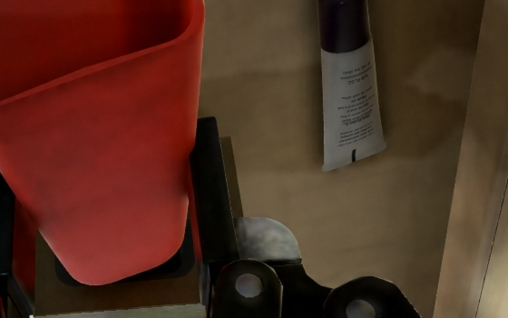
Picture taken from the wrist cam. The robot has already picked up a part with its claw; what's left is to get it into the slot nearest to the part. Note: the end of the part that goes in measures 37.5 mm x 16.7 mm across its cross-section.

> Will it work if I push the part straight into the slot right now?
Not yet. Tilt the part's back end 2° right and 3° towards the camera, pivoting on its leading end. Roll it 15° clockwise, as seen from its back end. Move the part 3.6 mm away from the camera. Then slide it straight in.

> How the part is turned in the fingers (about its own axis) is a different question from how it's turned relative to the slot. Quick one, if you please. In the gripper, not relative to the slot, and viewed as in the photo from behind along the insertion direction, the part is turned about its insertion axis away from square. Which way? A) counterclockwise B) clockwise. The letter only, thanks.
A
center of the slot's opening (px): (124, 250)
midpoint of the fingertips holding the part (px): (105, 150)
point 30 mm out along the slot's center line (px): (120, 217)
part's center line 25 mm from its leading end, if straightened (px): (123, 230)
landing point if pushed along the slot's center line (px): (126, 260)
